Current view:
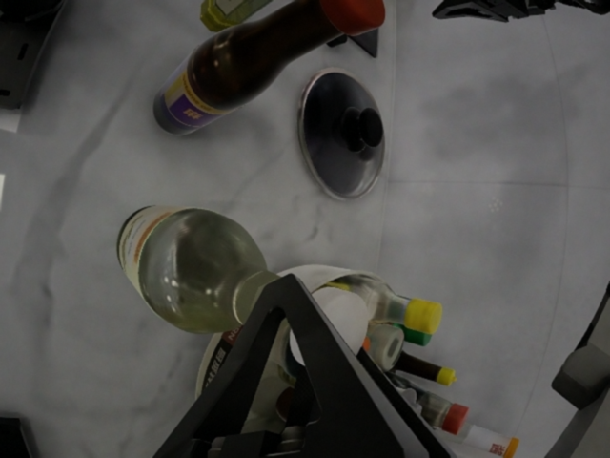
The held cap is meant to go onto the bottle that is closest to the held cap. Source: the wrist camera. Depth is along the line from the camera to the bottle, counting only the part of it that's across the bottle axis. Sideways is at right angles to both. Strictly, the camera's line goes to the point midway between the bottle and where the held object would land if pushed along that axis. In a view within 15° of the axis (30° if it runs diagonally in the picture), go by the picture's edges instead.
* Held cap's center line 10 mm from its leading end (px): x=340, y=334
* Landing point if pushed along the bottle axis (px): x=286, y=312
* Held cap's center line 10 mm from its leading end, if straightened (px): x=340, y=334
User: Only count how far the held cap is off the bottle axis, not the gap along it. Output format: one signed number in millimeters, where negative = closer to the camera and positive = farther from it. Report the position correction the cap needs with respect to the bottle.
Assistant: -8.0
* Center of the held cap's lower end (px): x=319, y=326
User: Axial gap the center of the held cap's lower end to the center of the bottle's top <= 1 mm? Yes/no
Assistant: No
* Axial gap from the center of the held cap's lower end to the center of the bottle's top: 19.3 mm
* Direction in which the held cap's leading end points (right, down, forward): [-0.68, -0.08, 0.73]
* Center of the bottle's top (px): x=273, y=306
